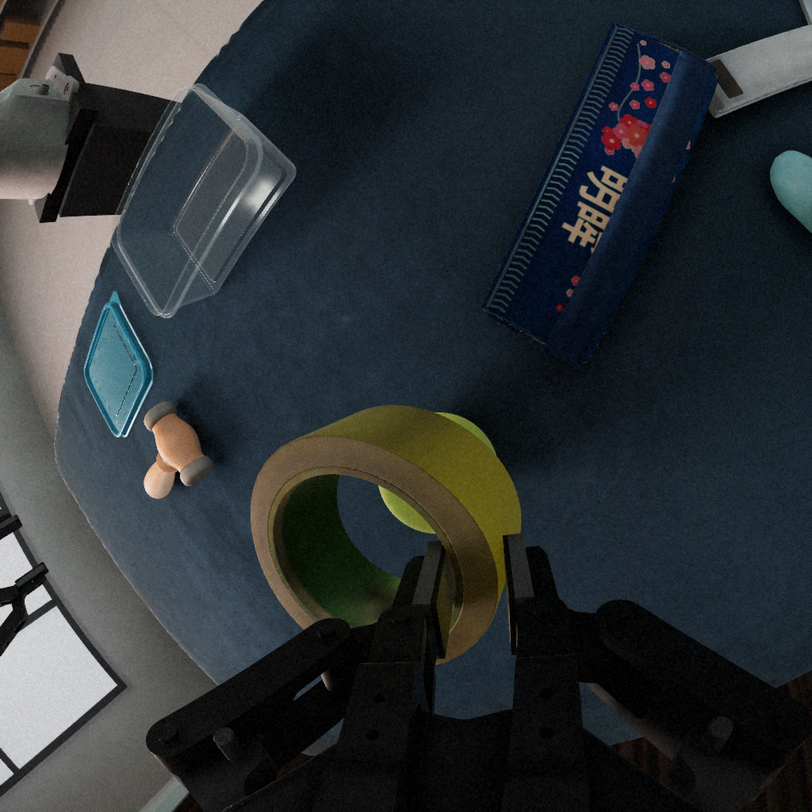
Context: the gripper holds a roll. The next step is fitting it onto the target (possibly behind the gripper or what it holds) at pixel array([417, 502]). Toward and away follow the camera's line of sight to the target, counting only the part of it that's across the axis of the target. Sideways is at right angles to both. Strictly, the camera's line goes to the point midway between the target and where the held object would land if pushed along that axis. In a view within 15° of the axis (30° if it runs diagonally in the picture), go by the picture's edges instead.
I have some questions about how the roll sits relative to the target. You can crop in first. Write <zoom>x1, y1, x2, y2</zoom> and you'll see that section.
<zoom>310, 380, 620, 690</zoom>
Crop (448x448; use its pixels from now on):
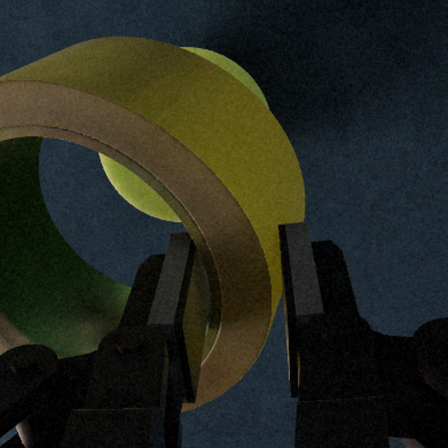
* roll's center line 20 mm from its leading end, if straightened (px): [115, 230]
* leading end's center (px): [140, 195]
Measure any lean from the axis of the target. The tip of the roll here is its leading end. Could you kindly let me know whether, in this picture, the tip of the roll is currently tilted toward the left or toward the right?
The tip is tilted toward the right.
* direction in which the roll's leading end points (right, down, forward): [0.39, -0.20, 0.90]
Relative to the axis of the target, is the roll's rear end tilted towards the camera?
yes
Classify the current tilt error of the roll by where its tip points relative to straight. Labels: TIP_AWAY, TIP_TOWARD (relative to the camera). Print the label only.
TIP_AWAY
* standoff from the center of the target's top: 7.6 mm
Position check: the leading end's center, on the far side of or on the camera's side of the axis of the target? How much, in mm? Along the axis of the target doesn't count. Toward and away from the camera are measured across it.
3.4 mm to the far side
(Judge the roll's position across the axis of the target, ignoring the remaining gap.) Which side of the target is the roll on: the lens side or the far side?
the far side
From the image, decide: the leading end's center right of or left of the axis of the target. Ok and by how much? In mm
0.2 mm left
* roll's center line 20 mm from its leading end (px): [114, 224]
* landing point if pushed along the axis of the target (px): [149, 183]
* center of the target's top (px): [154, 177]
